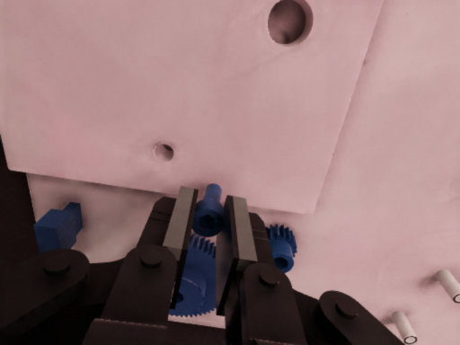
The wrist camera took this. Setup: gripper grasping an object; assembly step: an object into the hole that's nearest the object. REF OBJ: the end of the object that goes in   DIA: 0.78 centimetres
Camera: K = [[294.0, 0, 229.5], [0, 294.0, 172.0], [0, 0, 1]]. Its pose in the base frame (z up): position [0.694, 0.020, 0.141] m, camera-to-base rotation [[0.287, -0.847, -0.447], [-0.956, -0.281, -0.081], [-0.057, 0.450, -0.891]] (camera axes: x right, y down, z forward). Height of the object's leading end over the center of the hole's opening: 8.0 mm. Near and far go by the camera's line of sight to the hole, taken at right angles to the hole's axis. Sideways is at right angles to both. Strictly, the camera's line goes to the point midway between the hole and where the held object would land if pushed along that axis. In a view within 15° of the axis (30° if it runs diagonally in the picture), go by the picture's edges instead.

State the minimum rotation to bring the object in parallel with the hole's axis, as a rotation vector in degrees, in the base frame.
[0, -5, 0]

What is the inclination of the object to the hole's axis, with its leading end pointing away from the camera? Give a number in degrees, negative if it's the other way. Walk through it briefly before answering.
If it were straight, the object would be seen about 31° from end-on
It's seen about 26° from end-on
Its tail end leans 31 - 26 = 5° closer to the camera, so its leading end points farther from the camera
=> 5

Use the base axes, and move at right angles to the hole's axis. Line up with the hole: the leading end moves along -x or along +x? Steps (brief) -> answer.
Move right ≈ -26.6 mm, along [-0.11, -0.99, 0.00]
Move farther from the camera ≈ -4.4 mm, along [-0.99, 0.11, 0.00]
x: -26.6 × -0.11 + -4.4 × -0.99 = 7.3 mm
=> +x

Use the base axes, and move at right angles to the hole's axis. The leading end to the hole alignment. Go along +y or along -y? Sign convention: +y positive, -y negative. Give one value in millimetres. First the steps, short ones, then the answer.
Move right ≈ -26.6 mm, along [-0.11, -0.99, 0.00]
Move farther from the camera ≈ -4.4 mm, along [-0.99, 0.11, 0.00]
y: -26.6 × -0.99 + -4.4 × 0.11 = 25.8 mm
=> 25.8

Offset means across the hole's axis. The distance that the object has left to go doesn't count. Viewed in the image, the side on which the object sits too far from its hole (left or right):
Right

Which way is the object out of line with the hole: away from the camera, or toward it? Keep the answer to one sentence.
It is out of line away from the camera.

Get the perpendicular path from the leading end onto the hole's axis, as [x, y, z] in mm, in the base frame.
[7.3, 25.9, 0.0]

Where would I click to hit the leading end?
(213, 191)

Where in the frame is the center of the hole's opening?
(164, 153)

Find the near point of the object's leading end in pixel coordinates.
(216, 183)

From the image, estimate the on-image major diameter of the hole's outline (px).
19

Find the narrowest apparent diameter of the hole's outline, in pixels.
16

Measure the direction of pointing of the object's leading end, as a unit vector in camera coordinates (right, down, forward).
[0.04, -0.38, 0.92]

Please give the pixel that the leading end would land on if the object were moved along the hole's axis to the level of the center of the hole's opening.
(215, 182)
